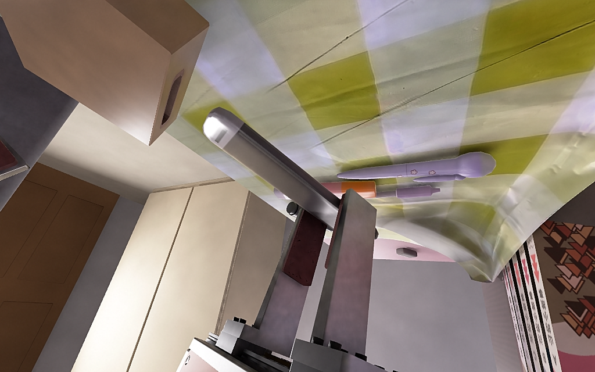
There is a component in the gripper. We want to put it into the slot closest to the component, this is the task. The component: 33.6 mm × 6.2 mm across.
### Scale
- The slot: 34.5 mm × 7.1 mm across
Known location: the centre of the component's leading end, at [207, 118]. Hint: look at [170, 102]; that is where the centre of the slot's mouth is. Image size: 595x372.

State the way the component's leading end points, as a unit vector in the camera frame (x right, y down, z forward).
[-0.74, -0.57, -0.35]

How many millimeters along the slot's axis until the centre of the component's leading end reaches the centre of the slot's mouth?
15.3 mm

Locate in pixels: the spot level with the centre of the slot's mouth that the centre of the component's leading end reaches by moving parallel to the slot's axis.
[177, 96]

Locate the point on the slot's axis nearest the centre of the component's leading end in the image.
[201, 125]

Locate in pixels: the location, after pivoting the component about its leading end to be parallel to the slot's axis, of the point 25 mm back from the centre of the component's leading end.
[250, 150]

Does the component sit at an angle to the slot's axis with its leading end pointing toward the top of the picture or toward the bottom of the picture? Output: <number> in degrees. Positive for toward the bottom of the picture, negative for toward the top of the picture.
-1

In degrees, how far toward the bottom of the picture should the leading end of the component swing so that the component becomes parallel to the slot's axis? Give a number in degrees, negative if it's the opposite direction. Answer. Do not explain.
1

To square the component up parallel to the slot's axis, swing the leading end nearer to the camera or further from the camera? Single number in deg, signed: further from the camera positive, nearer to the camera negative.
0

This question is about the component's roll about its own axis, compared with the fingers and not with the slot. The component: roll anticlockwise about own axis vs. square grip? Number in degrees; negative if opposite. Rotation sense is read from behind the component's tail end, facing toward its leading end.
13

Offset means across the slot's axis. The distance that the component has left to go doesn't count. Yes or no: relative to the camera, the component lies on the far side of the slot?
Yes

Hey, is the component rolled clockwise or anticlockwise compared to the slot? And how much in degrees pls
12° anticlockwise
